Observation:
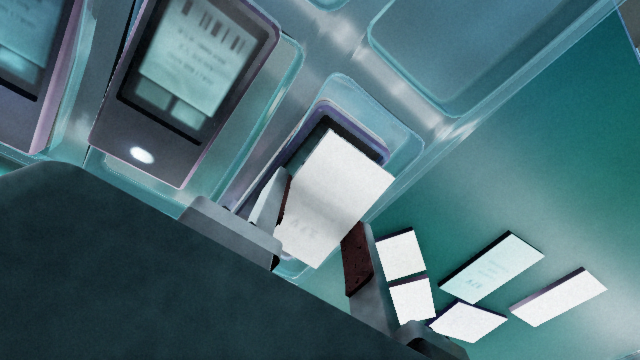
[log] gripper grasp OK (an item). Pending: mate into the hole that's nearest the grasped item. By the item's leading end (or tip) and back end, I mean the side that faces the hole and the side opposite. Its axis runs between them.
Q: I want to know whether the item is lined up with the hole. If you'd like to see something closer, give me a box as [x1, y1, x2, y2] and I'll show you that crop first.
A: [190, 50, 440, 300]
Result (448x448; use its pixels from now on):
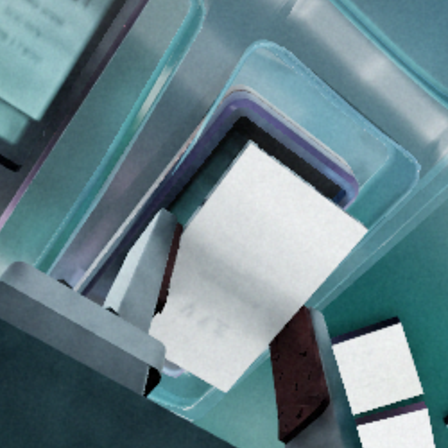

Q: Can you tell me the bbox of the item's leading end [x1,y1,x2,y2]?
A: [113, 139, 364, 383]

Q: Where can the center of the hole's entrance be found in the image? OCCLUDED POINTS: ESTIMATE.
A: (228, 232)

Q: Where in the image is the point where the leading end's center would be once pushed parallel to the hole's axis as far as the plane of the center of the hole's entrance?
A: (232, 233)

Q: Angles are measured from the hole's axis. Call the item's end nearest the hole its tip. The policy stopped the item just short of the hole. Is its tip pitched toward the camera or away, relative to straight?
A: Its tip is pitched away from the camera.

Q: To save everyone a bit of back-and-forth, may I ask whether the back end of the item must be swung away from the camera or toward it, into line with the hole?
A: Away

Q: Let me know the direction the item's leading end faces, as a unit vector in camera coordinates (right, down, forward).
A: [-0.06, -0.36, 0.93]

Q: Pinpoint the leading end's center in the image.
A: (236, 272)

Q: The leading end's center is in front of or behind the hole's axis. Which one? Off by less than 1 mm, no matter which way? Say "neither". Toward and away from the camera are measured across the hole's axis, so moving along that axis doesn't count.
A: neither
